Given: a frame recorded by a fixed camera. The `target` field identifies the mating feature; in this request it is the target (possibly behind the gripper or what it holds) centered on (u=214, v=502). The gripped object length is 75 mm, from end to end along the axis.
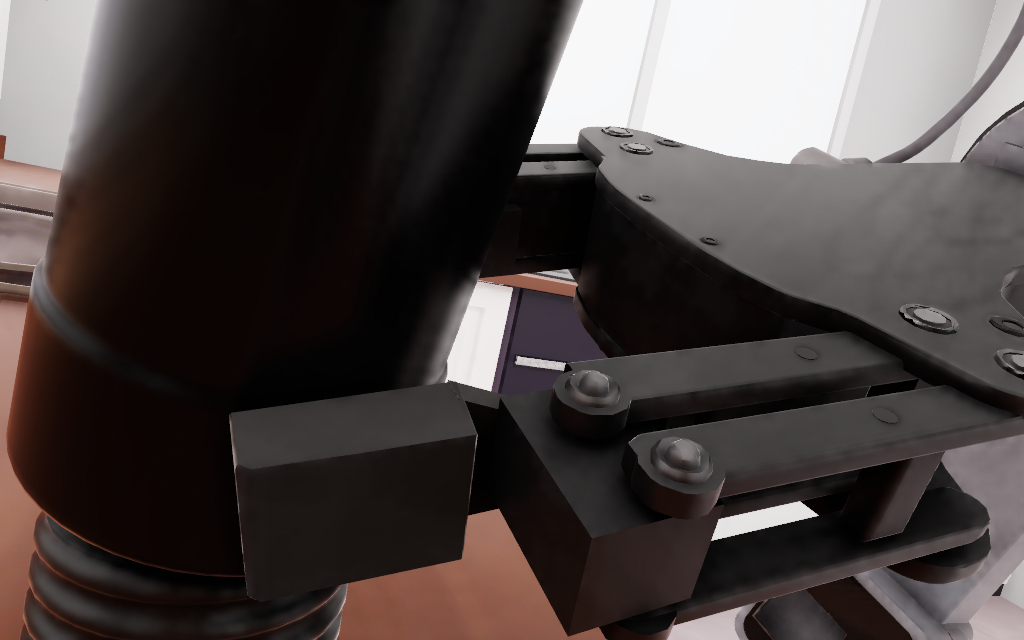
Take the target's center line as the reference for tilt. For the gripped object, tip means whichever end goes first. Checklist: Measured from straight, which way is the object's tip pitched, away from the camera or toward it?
The tip is pitched 15° away from the camera.
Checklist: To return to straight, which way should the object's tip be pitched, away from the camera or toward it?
The tip should be pitched 15° toward the camera.
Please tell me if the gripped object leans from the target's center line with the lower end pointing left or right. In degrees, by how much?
5° left
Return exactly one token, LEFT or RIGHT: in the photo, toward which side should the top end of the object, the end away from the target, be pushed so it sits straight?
LEFT
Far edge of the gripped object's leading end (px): [243, 357]
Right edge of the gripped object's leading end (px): [397, 471]
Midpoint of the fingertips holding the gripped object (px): [242, 345]
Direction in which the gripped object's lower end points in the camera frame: [-0.37, 0.87, 0.33]
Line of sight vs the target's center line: 66°
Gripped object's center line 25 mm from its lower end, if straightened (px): [259, 237]
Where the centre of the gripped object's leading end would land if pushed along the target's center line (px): [215, 502]
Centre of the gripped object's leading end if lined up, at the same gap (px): [224, 443]
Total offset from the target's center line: 0.1 mm
